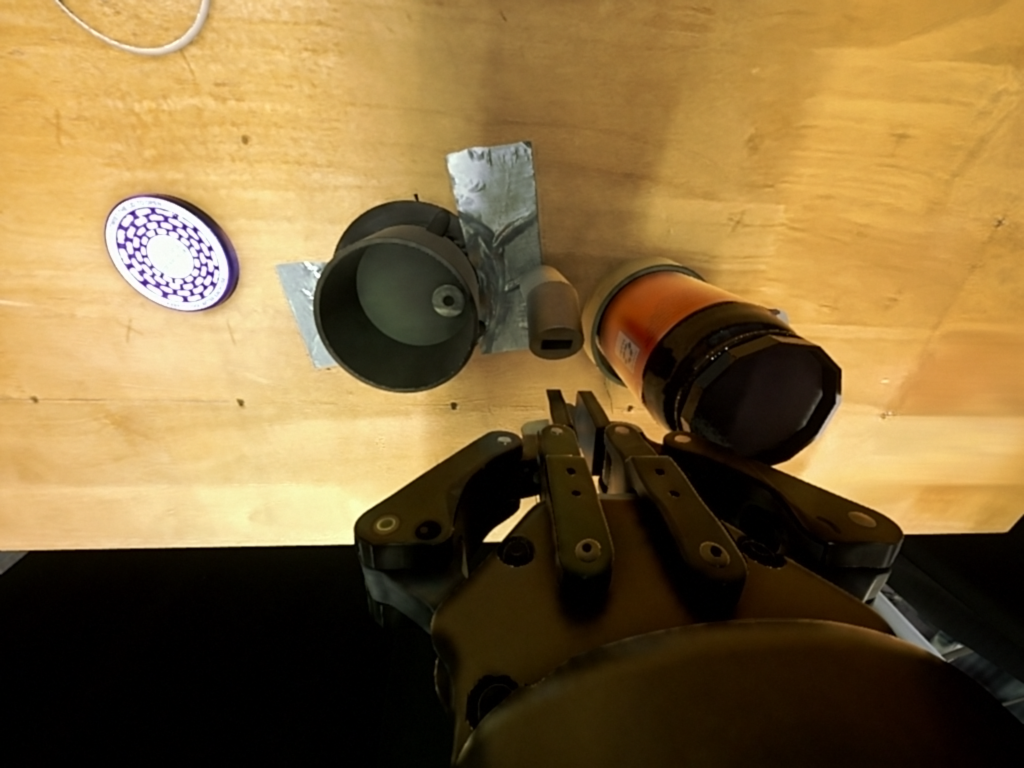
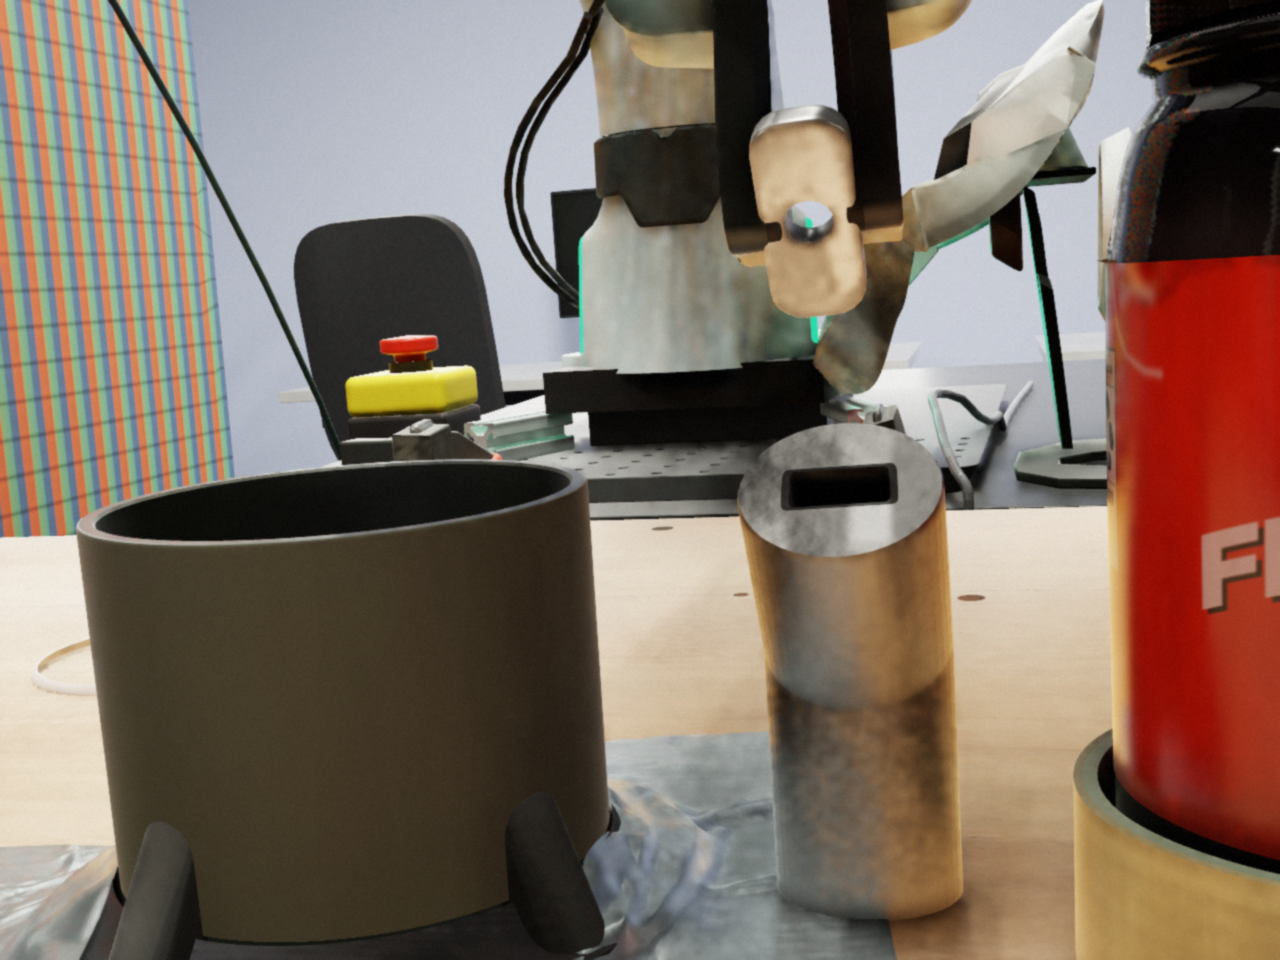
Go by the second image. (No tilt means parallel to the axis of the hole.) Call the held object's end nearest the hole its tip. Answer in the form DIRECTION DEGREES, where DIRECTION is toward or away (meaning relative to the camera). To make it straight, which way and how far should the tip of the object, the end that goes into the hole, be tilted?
away 6.3
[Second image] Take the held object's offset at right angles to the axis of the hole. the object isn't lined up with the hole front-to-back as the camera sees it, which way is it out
forward, toward the camera
